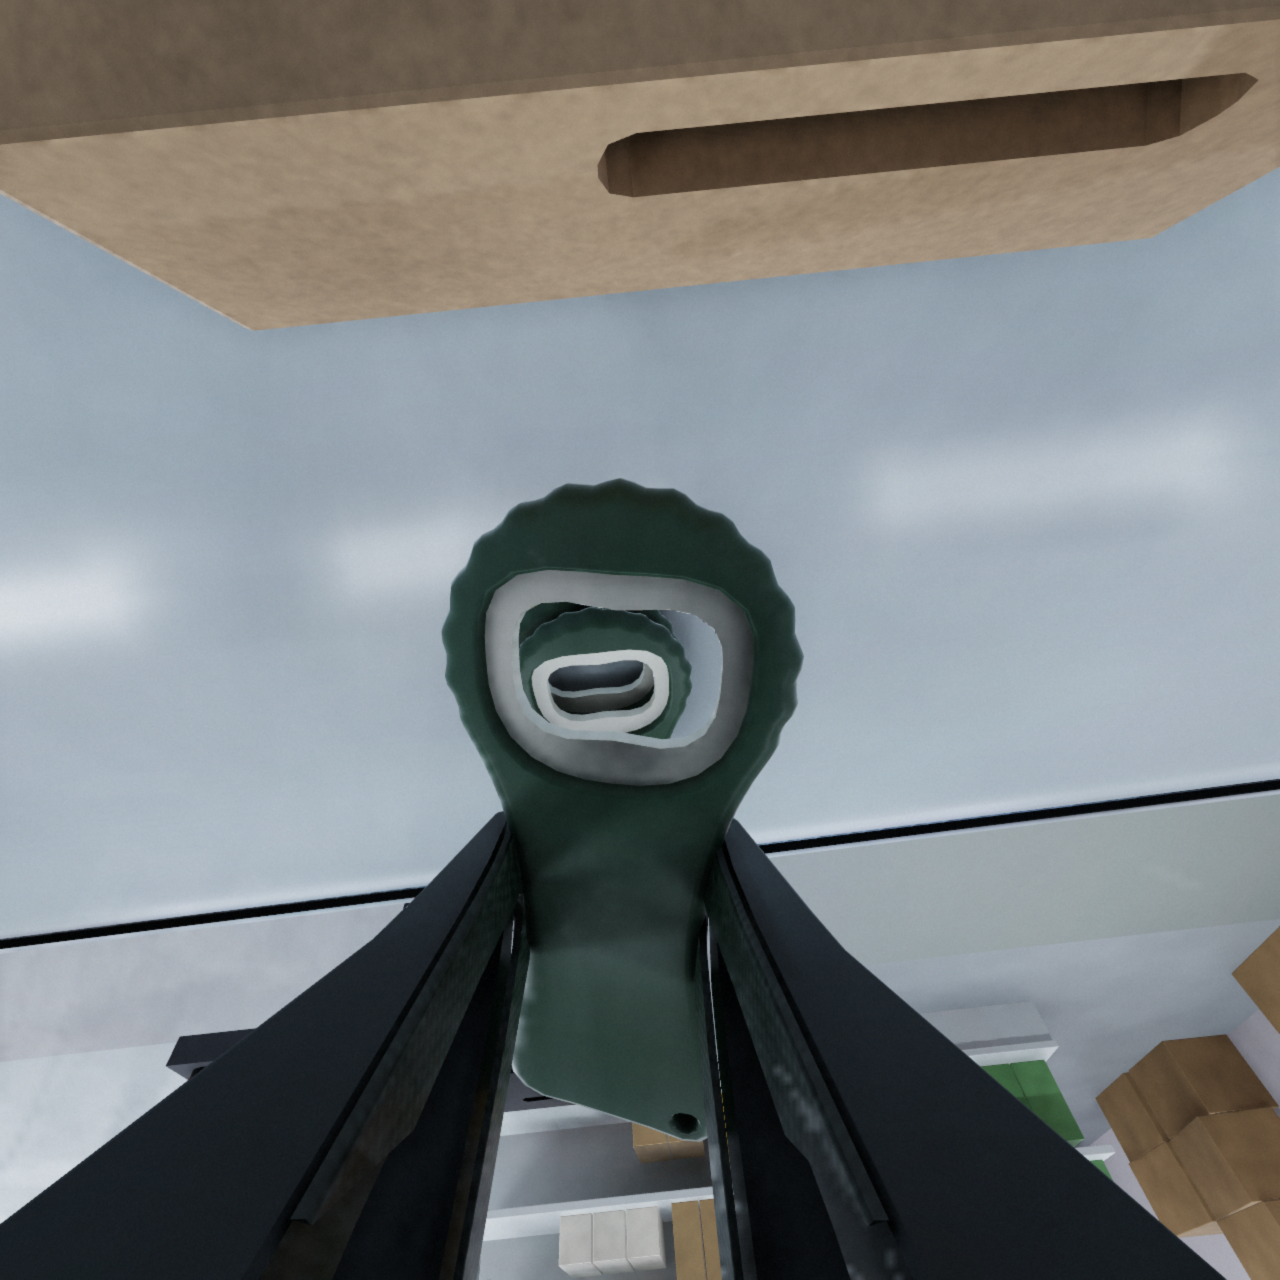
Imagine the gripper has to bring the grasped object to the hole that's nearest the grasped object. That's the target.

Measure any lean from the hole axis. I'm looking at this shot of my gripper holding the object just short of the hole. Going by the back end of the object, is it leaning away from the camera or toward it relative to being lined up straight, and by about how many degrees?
Away from the camera, 9°
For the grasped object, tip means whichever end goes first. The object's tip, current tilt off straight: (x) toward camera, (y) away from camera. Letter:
x
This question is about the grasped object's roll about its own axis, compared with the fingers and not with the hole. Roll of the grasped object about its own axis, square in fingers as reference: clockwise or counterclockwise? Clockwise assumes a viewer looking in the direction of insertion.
counterclockwise
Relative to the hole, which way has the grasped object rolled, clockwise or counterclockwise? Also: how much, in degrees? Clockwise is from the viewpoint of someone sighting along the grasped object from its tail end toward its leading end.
counterclockwise, 11 deg
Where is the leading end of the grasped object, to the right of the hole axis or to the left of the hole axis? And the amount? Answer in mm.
left, 28.5 mm
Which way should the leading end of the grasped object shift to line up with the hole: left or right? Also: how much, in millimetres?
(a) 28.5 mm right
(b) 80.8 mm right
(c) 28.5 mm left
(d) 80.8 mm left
a
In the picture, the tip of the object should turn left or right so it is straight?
left
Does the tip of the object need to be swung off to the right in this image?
No.
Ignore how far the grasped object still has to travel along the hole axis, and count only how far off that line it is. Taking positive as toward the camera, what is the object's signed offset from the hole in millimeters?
-15.8 mm
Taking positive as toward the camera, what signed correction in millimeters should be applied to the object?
+15.8 mm
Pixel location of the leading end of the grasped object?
[616, 478]
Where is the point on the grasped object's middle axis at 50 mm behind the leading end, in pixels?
[620, 839]
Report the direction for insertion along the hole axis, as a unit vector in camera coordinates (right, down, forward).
[-0.11, -0.98, -0.18]
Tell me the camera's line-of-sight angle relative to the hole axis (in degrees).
65 deg
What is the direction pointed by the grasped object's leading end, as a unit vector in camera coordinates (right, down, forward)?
[0.00, -0.94, -0.35]
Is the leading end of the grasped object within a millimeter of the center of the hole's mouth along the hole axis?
no
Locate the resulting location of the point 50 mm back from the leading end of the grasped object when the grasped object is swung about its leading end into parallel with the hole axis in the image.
[660, 877]
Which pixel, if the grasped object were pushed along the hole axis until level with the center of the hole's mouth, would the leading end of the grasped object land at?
[595, 287]
